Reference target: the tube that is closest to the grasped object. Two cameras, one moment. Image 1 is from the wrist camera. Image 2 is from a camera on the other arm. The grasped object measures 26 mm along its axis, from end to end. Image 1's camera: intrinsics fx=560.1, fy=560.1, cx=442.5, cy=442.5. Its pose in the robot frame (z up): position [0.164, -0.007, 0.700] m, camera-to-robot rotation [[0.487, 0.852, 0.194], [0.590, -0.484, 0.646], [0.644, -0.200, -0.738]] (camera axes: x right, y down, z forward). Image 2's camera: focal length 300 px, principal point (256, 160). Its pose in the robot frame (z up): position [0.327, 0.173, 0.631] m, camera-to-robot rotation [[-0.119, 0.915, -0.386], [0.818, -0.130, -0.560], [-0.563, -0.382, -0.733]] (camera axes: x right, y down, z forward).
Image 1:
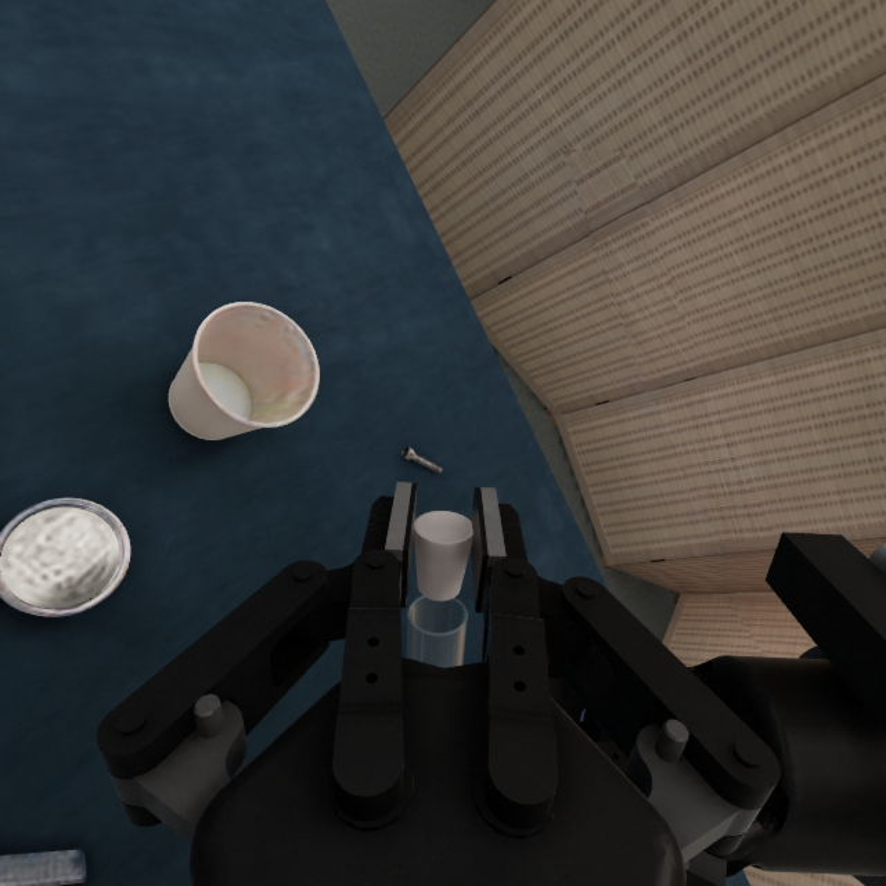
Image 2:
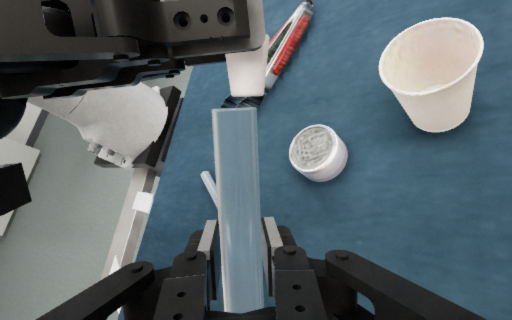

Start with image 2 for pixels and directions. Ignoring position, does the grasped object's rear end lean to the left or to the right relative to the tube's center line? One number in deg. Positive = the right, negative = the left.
1
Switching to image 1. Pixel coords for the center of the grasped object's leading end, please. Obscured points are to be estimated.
(439, 588)
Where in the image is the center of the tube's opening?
(437, 612)
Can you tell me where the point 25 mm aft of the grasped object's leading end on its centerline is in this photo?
(444, 528)
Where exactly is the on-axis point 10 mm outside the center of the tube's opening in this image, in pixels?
(439, 589)
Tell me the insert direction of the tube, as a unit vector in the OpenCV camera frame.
[-0.05, 0.90, 0.42]
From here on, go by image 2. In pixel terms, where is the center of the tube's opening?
(234, 108)
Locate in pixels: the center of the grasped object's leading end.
(247, 96)
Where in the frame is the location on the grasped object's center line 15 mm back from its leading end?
(246, 62)
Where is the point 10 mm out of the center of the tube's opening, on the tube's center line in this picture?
(232, 86)
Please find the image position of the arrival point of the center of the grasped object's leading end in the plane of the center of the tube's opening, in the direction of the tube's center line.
(248, 107)
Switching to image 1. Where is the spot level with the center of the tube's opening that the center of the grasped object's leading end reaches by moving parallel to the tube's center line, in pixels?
(438, 599)
